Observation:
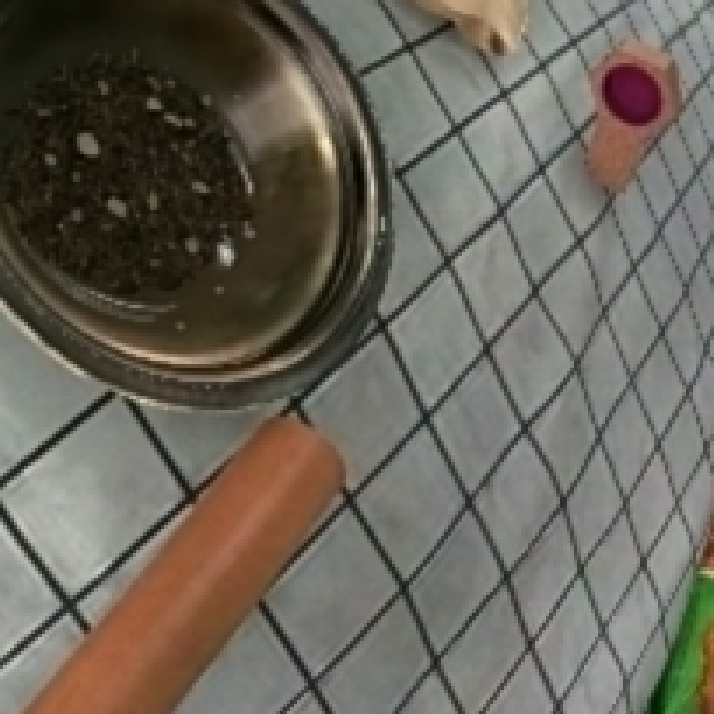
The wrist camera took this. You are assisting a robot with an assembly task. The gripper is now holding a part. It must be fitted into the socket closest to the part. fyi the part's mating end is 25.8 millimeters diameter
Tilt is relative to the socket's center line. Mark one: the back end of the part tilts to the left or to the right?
right
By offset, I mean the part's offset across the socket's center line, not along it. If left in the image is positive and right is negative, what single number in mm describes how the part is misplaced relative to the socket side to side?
+7.4 mm
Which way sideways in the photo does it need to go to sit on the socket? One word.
right
